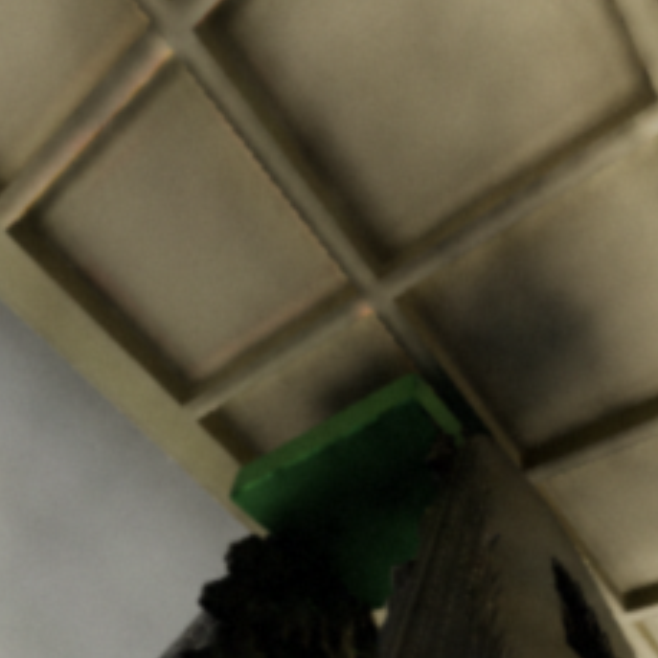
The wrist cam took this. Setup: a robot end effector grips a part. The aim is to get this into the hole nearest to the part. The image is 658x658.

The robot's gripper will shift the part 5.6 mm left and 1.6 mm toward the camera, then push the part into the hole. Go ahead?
Yes. It's already straight, so go ahead.
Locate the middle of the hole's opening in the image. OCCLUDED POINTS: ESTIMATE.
(346, 450)
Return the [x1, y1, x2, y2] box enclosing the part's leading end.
[235, 368, 543, 587]
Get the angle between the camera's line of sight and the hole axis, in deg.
41
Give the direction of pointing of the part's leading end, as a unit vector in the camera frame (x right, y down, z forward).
[0.16, -0.66, 0.73]
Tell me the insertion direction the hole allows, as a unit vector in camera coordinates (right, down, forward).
[0.18, -0.64, 0.74]
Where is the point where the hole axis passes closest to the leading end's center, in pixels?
(341, 476)
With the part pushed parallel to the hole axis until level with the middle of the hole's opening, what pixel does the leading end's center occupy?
(390, 467)
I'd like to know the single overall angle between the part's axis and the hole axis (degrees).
2
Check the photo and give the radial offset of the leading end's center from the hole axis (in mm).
5.9
